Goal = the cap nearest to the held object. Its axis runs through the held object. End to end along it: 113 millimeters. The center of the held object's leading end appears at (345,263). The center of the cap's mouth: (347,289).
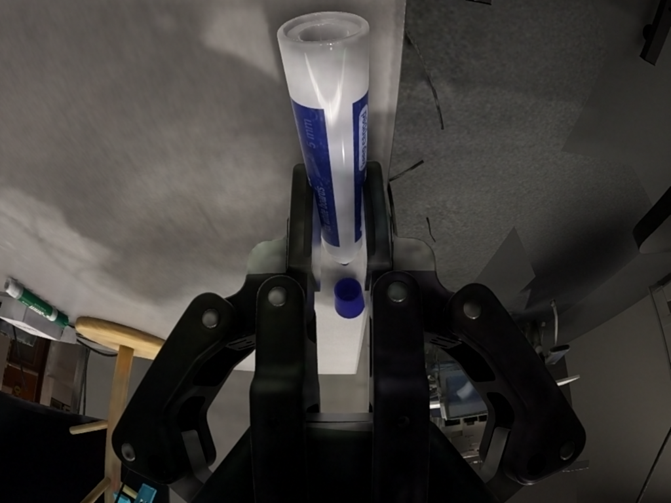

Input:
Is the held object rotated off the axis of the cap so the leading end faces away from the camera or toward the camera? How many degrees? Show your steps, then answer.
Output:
Leading end at (345,263)
50 mm back along its center line: (340,206)
If it were straight, that would be at (337,194)
The difference has a component of 11.4 px toward the camera
At about 2.14 px/mm, that's 11.4 / 2.14 = 5.3 mm
Its rear end leans asin(5.3 / 50) = 6° that way, so its leading end points away from the camera
Answer: away, 6 degrees
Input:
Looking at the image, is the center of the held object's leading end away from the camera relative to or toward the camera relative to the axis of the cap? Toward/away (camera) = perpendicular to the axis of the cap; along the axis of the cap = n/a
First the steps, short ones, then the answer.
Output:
Leading end at (345,263), cap at (347,289)
Gap along the axis ≈ 24.3 mm
Pushed straight in, it lands at (347,284)
Its miss has a component of 5.1 px away from the camera
Scale that way ≈ 1.62 px/mm
Offset = 5.1 / 1.62 = 3.1 mm
Answer: away
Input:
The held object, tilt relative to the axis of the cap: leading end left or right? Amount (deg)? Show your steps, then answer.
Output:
Leading end at (345,263)
50 mm back along its center line: (340,206)
If it were straight, that would be at (337,194)
The difference has a component of 1.6 px right
At about 2.86 px/mm, that's 1.6 / 2.86 = 0.6 mm
Its rear end leans asin(0.6 / 50) = 1° that way, so its leading end points left
Answer: left, 1 degree
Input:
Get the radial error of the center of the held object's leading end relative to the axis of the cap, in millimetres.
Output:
3.2 mm
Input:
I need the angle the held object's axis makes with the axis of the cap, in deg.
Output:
6 degrees
